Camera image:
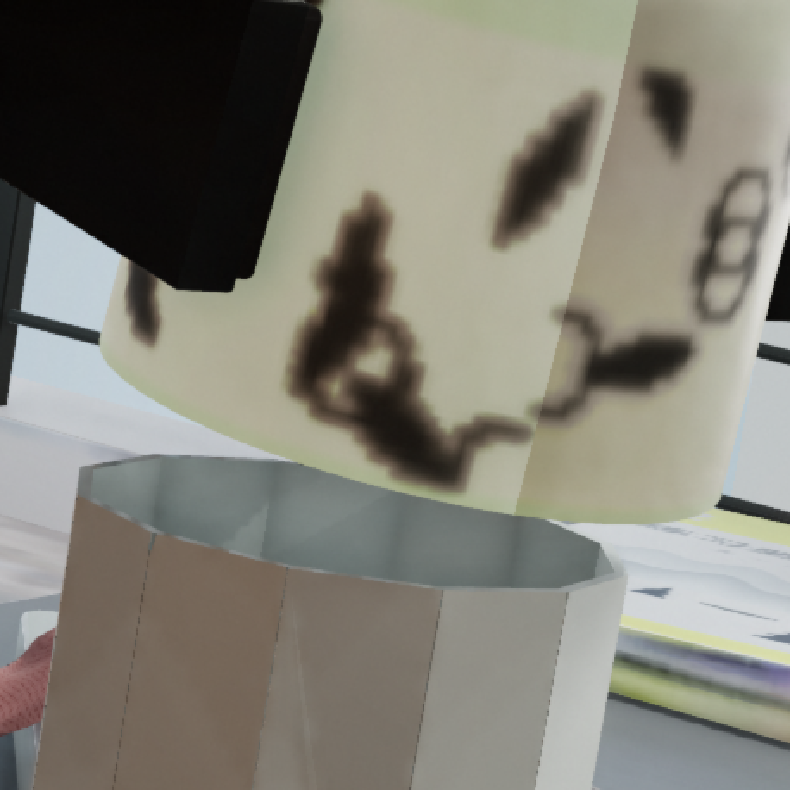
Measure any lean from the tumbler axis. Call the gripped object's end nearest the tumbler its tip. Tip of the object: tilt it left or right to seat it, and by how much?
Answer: Right by 5°

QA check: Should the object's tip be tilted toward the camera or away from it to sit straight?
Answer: The tip should be tilted 4° toward the camera.

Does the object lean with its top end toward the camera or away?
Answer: toward

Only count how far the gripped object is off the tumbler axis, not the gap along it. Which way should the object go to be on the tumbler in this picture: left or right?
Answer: left

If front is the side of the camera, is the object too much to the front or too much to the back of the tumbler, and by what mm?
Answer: Too much to the front, 3.0 mm.

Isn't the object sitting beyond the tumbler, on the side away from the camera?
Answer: No

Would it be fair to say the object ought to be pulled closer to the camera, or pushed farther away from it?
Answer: pushed
